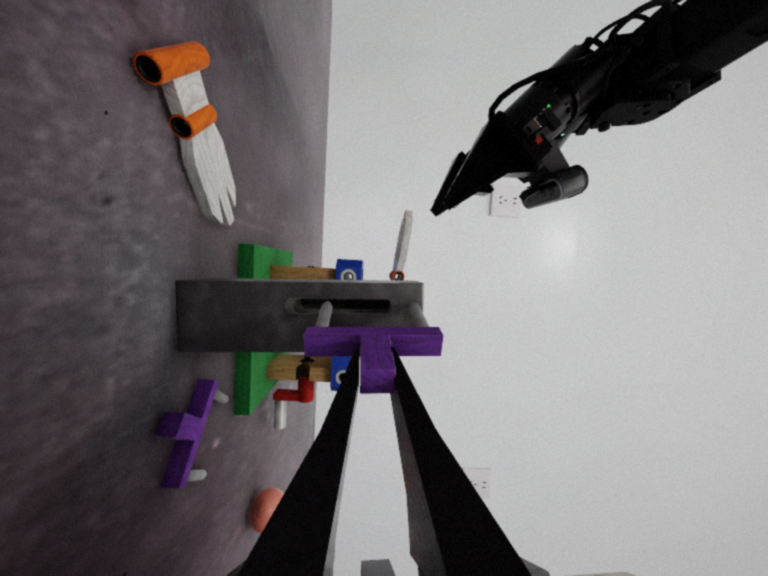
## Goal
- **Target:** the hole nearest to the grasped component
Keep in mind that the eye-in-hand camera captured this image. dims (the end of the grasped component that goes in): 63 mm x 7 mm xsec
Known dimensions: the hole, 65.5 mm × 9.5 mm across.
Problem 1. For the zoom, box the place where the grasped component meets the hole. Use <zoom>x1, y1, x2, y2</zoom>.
<zoom>240, 230, 480, 470</zoom>
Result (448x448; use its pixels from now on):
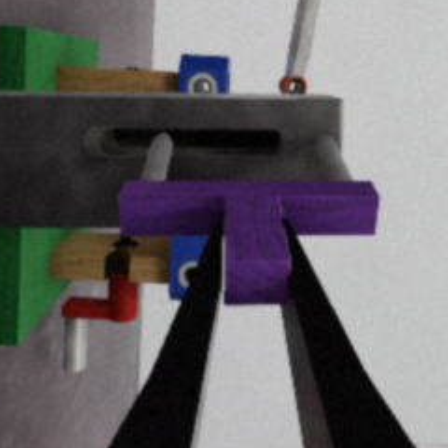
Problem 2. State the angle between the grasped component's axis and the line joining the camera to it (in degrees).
23
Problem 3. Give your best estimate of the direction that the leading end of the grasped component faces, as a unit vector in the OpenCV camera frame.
[-0.08, -0.35, 0.94]
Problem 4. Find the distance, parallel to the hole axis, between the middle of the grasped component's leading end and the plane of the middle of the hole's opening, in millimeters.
Can't tell exactly from nearly end-on: about 0 to 14 mm. A look from the side would help.
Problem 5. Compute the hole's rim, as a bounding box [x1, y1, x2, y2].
[99, 128, 282, 155]
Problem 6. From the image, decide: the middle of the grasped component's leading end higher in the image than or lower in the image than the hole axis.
higher
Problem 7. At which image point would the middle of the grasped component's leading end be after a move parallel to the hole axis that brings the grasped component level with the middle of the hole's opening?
(244, 136)
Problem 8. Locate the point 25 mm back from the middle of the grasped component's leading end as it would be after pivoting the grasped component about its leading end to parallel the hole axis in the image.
(243, 146)
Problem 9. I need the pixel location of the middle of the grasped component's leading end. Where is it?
(244, 137)
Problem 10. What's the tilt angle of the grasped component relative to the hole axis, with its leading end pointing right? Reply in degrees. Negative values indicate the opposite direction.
-2
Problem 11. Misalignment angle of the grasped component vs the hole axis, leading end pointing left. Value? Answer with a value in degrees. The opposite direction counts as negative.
+2
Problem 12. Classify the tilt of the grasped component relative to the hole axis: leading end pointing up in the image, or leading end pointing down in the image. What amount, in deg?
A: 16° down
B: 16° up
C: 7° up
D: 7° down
B
